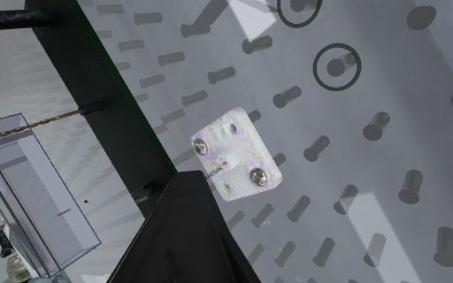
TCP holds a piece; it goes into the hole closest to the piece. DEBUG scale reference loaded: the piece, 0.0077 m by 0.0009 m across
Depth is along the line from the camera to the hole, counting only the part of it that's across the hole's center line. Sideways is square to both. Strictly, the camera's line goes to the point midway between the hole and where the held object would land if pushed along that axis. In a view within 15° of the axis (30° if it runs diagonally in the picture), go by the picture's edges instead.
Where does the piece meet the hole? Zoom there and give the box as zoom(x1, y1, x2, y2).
zoom(160, 120, 260, 220)
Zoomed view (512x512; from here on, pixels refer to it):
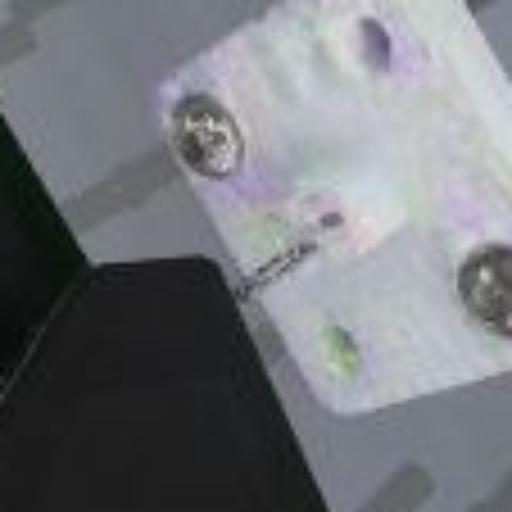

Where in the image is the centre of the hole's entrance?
(310, 235)

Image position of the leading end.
(308, 246)

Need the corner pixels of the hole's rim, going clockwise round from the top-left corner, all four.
(273, 239), (336, 209), (349, 231), (285, 260)

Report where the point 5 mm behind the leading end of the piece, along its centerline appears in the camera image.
(273, 271)

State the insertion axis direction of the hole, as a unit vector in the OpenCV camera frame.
[0.61, -0.38, 0.70]

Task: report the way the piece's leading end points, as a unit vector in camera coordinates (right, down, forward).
[0.61, -0.37, 0.70]

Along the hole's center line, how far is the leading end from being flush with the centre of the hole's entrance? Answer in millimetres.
1 mm

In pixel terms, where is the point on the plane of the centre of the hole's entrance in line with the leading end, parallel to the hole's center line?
(314, 242)

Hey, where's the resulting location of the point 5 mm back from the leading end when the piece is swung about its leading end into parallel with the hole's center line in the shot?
(273, 271)

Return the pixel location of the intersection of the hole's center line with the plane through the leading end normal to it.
(304, 240)

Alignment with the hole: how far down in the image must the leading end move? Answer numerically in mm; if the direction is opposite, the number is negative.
-1

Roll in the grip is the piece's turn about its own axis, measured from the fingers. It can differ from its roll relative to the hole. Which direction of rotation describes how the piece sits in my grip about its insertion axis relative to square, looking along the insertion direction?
Clockwise

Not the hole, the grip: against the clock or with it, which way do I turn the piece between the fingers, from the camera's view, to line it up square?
against

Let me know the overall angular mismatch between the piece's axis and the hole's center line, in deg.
0
